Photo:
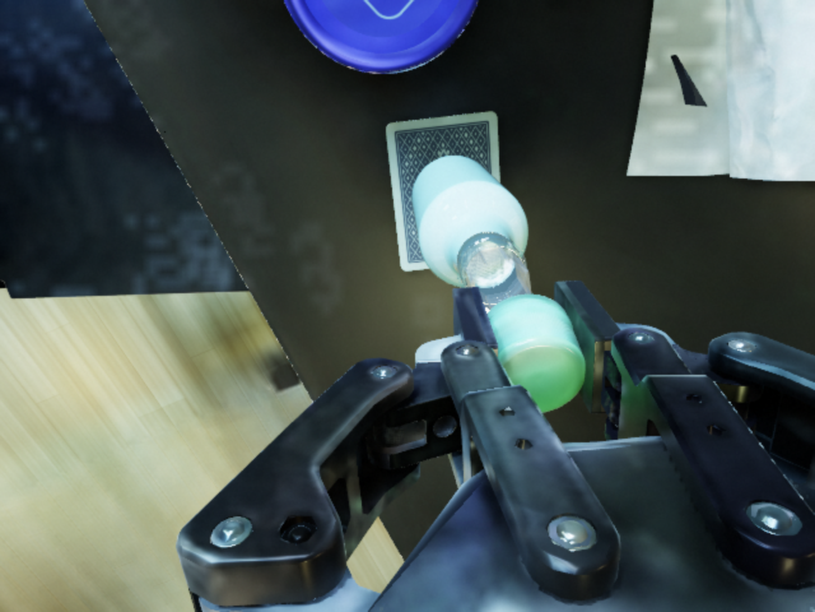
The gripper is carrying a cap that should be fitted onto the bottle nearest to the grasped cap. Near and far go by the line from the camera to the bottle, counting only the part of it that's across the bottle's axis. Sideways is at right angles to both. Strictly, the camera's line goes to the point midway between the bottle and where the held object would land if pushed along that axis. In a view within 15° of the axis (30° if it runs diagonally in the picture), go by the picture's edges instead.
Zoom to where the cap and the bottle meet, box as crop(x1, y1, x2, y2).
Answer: crop(400, 200, 620, 420)
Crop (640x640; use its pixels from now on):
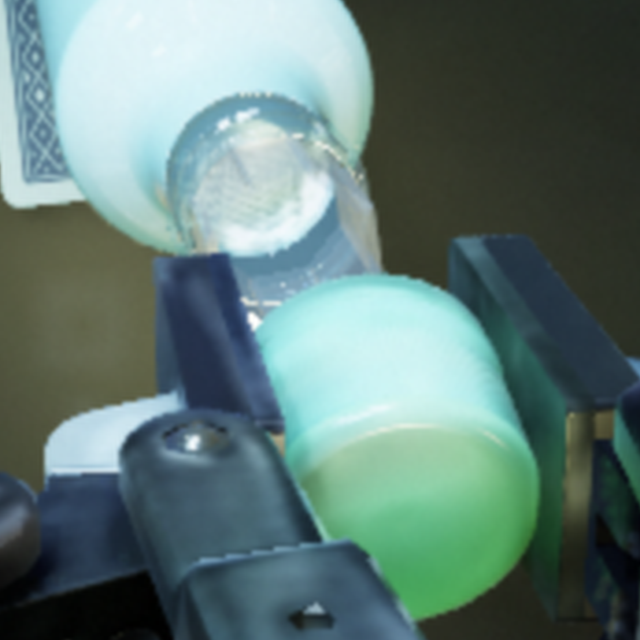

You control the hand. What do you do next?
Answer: Tilt the cap's tail end 5.9° right and 9.0° towards the camera, pivoting on its leading end. Move the cap 2 mm towards the camera. Then push it straight on.

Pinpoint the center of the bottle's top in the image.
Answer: (294, 256)

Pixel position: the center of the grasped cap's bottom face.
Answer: (359, 387)

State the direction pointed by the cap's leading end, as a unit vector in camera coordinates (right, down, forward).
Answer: [-0.01, -0.53, 0.85]

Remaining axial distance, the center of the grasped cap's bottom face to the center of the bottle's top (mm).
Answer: 32 mm

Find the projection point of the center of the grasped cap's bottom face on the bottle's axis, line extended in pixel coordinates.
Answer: (355, 371)

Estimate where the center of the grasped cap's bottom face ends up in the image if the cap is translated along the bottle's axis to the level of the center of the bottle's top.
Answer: (298, 270)

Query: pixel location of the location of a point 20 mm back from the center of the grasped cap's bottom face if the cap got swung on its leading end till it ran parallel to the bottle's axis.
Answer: (409, 483)
